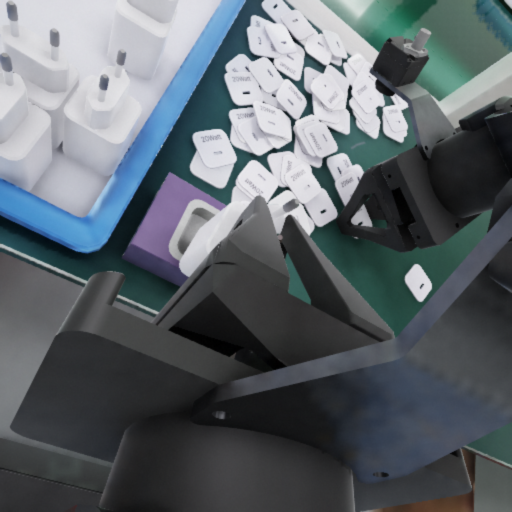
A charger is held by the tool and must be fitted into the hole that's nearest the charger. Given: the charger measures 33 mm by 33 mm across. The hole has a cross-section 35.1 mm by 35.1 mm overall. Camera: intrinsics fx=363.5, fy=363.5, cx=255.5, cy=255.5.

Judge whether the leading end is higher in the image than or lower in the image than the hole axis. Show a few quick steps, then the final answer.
Leading end at (213, 260), hole at (209, 239)
Gap along the axis ≈ 16.8 mm
Pushed straight in, it lands at (203, 266)
Its miss has a component of 27.9 px down in the image
Scale that way ≈ 1.53 px/mm
Offset = 27.9 / 1.53 = 18.2 mm
Answer: lower
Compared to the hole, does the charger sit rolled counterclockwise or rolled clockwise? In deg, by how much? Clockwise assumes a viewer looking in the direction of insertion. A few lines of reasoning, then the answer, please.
Across its leading end, its midline runs from (189, 244) to (236, 275)
Matched to the hole, that would run from (188, 247) to (237, 273)
So it's rolled about 6° clockwise
Answer: clockwise, 6 degrees
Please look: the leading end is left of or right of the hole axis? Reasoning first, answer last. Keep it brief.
Leading end at (213, 260), hole at (209, 239)
Gap along the axis ≈ 16.8 mm
Pushed straight in, it lands at (203, 266)
Its miss has a component of 5.6 px left
Scale that way ≈ 1.52 px/mm
Offset = 5.6 / 1.52 = 3.7 mm
Answer: left
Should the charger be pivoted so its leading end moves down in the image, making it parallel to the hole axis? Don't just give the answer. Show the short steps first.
Leading end at (213, 260)
50 mm back along its center line: (253, 238)
If it were straight, that would be at (253, 235)
The difference has a component of 2.8 px down in the image
At about 2.06 px/mm, that's 2.8 / 2.06 = 1.4 mm
Its tail end leans asin(1.4 / 50) = 2° that way, so its leading end points up in the image
Answer: yes
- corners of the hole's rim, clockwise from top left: (196, 203), (242, 230), (223, 276), (173, 250)
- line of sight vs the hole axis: 27 degrees
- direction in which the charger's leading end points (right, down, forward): [-0.47, 0.21, 0.86]
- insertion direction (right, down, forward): [-0.47, 0.24, 0.85]
